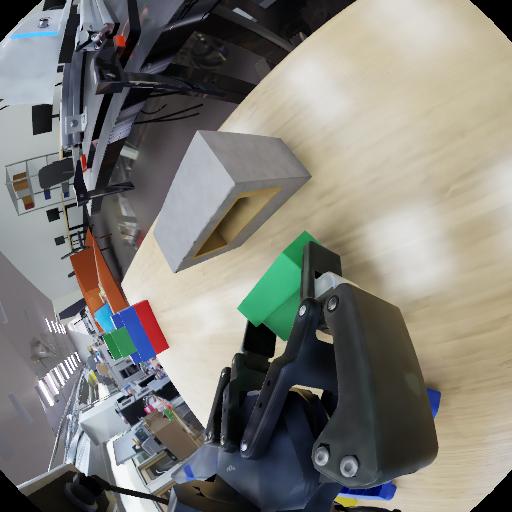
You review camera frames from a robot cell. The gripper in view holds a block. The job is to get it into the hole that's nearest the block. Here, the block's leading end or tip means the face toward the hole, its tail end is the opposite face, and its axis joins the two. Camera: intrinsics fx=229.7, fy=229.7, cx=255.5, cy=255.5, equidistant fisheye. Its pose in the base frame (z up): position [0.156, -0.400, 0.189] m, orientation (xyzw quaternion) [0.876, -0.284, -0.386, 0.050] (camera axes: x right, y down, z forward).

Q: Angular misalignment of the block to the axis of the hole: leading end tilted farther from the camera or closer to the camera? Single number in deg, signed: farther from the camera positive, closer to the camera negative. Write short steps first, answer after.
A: If it were straight, the block would be seen about 88° from end-on
It's seen about 87° from end-on
Its tail end leans 88 - 87 = 1° closer to the camera, so its leading end points farther from the camera
Answer: 1

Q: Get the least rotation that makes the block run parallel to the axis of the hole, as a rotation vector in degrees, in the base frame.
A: [-10, 0, -11]

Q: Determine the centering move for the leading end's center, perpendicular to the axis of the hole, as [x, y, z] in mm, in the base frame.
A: [-1.1, 0.0, 4.0]

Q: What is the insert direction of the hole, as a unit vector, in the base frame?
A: [0.00, 1.00, 0.00]

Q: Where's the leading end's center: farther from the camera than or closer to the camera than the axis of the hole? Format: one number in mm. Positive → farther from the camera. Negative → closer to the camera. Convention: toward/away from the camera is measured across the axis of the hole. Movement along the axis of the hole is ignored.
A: 2.1

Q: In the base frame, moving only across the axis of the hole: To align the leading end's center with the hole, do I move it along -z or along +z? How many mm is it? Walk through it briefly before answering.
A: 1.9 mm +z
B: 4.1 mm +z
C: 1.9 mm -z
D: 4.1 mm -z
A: Move right ≈ -3.6 mm, along [0.70, 0.00, -0.72]
Move farther from the camera ≈ -2.1 mm, along [-0.72, 0.00, -0.70]
z: -3.6 × -0.72 + -2.1 × -0.7 = 4.1 mm
Answer: B

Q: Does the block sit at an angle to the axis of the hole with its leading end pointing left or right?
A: left

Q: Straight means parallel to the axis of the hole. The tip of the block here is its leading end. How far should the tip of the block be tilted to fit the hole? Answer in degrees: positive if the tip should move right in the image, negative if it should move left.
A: +15°

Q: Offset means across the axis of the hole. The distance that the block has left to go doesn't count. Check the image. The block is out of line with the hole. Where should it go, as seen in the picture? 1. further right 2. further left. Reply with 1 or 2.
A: 2

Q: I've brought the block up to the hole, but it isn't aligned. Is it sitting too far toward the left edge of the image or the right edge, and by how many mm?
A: The right edge, 3.6 mm
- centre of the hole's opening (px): [232, 226]
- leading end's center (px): [268, 272]
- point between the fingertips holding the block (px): [289, 278]
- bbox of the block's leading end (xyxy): [235, 229, 305, 309]
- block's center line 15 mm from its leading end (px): [286, 288]
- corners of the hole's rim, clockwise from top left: [238, 198], [277, 191], [227, 244], [194, 257]
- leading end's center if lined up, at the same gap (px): [263, 275]
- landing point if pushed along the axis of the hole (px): [237, 224]
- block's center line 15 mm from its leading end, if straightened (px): [281, 292]
